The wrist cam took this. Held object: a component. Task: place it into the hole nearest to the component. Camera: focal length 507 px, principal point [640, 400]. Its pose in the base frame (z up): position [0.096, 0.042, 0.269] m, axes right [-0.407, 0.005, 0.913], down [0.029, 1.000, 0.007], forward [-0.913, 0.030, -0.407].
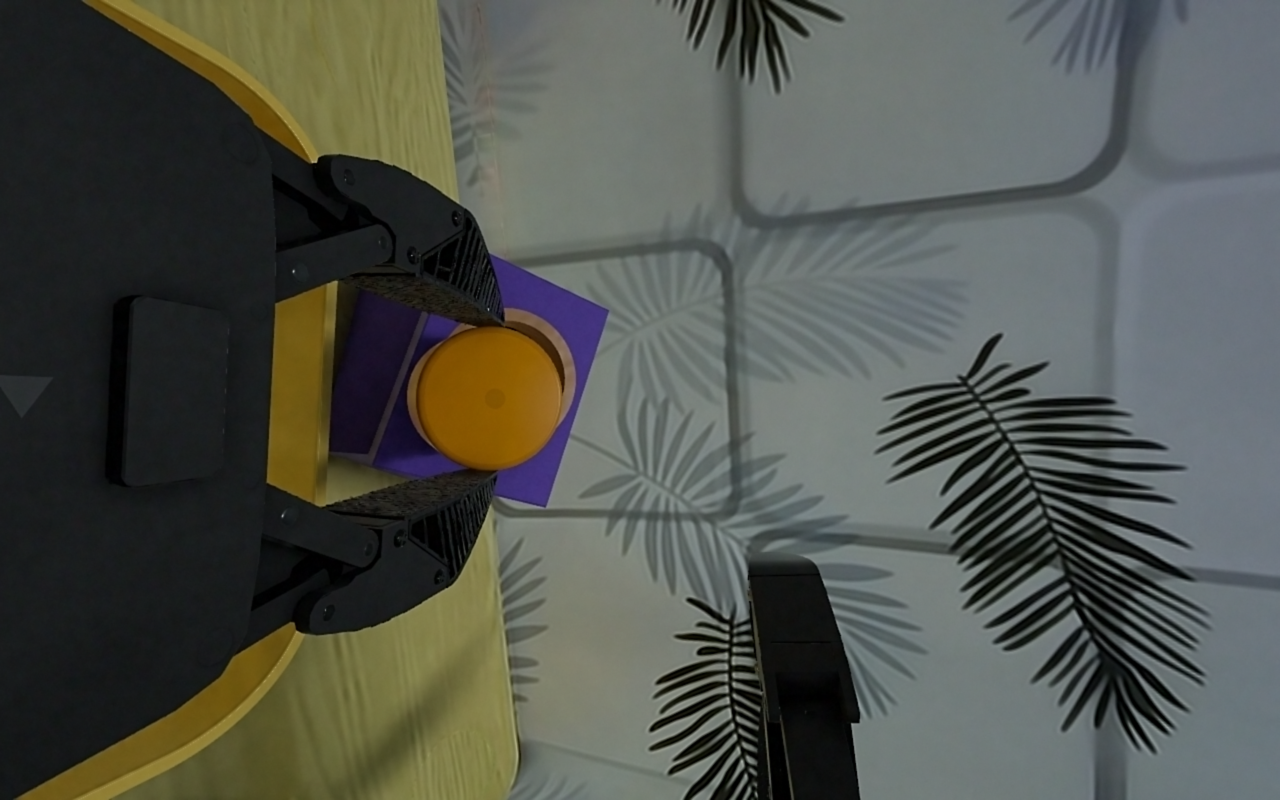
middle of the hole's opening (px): [510, 378]
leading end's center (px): [474, 397]
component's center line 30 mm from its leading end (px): [491, 398]
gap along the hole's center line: 20 mm
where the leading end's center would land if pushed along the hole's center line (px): [465, 396]
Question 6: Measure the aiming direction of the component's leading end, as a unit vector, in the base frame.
[-0.59, 0.00, -0.81]
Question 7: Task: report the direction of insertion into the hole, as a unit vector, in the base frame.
[-0.59, 0.00, -0.81]
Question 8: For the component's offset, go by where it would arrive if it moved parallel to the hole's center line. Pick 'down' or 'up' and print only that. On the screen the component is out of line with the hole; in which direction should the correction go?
up
